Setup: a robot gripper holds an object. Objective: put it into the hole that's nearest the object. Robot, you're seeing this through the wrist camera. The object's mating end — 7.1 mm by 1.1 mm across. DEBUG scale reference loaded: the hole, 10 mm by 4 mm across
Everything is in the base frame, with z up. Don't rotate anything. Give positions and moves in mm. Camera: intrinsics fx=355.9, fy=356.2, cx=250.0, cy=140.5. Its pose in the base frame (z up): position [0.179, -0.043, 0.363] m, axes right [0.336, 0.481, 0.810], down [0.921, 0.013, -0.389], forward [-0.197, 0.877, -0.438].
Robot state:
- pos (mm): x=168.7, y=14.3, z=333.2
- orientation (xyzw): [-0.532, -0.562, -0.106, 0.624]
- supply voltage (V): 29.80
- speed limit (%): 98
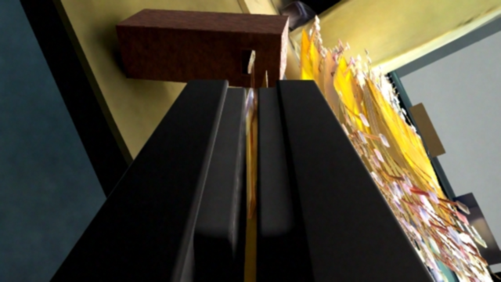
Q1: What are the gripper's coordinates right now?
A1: x=168.7, y=14.3, z=333.2

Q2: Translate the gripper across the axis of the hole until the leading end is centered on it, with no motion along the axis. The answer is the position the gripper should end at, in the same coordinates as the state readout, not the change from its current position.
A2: x=169.0, y=14.5, z=330.3
